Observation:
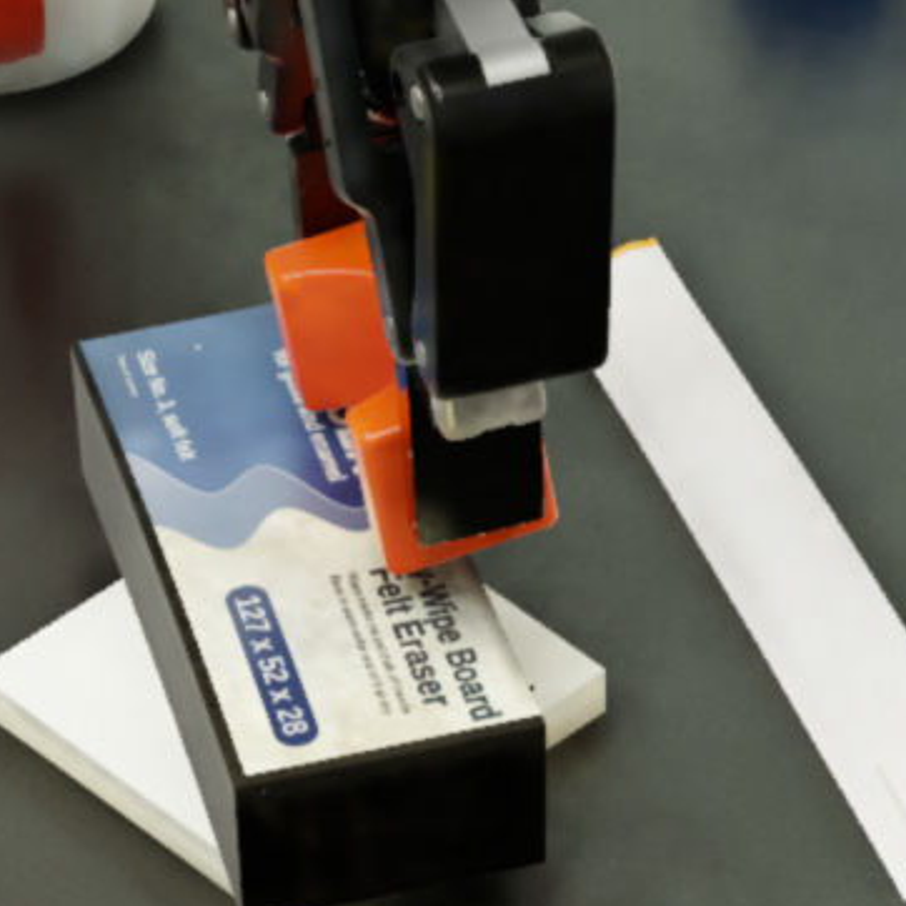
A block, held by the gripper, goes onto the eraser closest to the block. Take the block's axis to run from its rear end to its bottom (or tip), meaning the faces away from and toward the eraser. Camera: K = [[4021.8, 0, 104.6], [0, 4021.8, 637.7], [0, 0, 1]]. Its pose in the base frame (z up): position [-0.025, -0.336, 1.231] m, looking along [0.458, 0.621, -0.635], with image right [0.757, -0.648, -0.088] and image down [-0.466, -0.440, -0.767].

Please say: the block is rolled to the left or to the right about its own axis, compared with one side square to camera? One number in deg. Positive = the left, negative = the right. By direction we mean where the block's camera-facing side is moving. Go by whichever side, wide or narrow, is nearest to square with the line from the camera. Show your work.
Across its bottom, its midline runs from [340, 481] to [504, 427]
Square to the camera, that would run from [338, 472] to [507, 435]
So it's rolled about 10° to the right
Answer: -10

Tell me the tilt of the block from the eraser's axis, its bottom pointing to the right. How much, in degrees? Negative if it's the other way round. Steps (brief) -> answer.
Bottom at [422, 454]
10 mm back along its center line: [412, 407]
If it were straight, that would be at [420, 406]
The difference has a component of 7.9 px to the left
At about 5.99 px/mm, that's 7.9 / 5.99 = 1.3 mm
Its rear end leans asin(1.3 / 10) = 7° that way, so its bottom points to the right
Answer: 7

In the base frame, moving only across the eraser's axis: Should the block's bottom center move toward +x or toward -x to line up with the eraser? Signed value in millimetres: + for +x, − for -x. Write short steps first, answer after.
Move to the right ≈ -21.8 mm, along [0.75, -0.66, 0.00]
Move away from the viewer ≈ -9.1 mm, along [0.66, 0.75, 0.00]
x: -21.8 × 0.75 + -9.1 × 0.66 = -22.4 mm
Answer: -22.4

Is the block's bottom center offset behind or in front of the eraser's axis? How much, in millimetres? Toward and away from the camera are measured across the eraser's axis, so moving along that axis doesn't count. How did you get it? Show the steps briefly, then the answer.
Bottom at [422, 454], eraser at [297, 520]
Gap along the axis ≈ 5.4 mm
Pushed straight on, it lands at [424, 479]
Its miss has a component of 33.1 px away from the viewer
Scale that way ≈ 3.62 px/mm
Offset = 33.1 / 3.62 = 9.1 mm
Answer: Behind, 9.1 mm

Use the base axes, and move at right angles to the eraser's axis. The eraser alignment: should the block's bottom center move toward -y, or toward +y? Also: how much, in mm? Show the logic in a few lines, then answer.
Move to the right ≈ -21.8 mm, along [0.75, -0.66, 0.00]
Move away from the viewer ≈ -9.1 mm, along [0.66, 0.75, 0.00]
y: -21.8 × -0.66 + -9.1 × 0.75 = 7.6 mm
Answer: +y, 7.6 mm

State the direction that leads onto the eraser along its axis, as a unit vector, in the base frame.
[0.00, 0.00, -1.00]

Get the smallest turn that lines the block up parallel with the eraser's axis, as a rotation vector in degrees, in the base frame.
[5, 6, 0]

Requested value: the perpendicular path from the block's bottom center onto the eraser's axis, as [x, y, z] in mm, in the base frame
[-22.4, 7.5, 0.0]

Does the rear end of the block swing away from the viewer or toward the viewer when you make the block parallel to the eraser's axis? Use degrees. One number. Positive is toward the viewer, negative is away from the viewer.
0

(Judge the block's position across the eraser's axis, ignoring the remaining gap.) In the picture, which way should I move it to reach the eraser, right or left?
left

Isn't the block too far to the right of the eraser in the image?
Yes

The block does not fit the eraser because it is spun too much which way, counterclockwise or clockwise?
counterclockwise

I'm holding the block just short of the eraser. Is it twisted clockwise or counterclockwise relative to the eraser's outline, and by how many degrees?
Counterclockwise, 2 degrees.
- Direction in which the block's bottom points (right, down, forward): [0.22, 0.75, 0.62]
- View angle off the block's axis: 53°
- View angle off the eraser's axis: 52°
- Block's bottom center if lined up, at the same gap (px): [295, 495]
